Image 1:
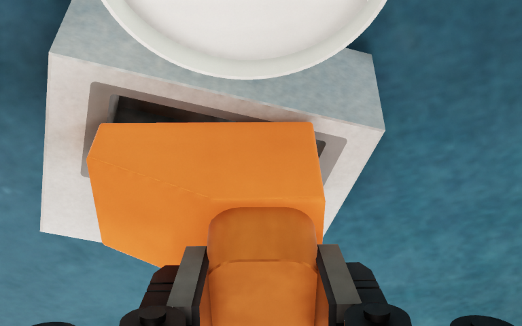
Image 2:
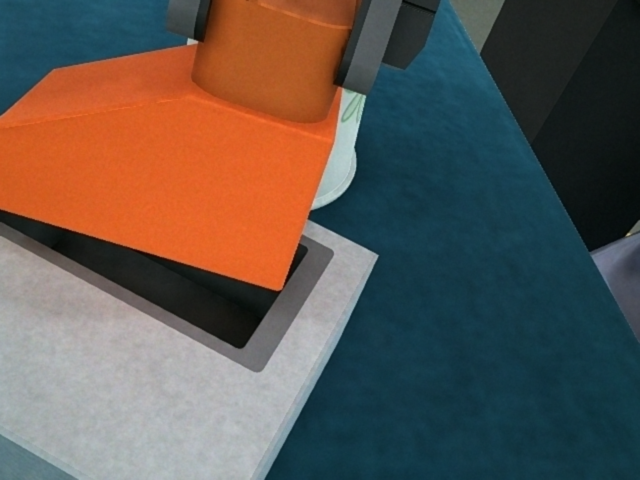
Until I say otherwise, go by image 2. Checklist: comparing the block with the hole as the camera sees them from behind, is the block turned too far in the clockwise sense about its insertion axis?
No
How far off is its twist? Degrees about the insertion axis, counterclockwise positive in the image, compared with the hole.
+16
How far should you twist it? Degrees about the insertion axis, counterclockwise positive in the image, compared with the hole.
-16
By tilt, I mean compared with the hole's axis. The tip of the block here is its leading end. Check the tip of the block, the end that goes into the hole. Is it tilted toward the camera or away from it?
Toward the camera
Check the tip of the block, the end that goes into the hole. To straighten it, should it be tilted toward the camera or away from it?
Away from it
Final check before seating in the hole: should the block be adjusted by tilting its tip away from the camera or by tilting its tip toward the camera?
It should be adjusted by tilting its tip 10° away from the camera.
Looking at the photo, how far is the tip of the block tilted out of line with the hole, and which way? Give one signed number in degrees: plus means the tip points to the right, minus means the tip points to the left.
-4°
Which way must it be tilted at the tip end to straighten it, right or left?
right
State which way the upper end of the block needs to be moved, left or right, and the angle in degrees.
Left, 4 degrees
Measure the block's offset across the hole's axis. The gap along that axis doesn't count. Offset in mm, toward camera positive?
-1.5 mm
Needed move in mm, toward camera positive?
1.5 mm
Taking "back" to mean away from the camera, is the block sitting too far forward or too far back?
too far back
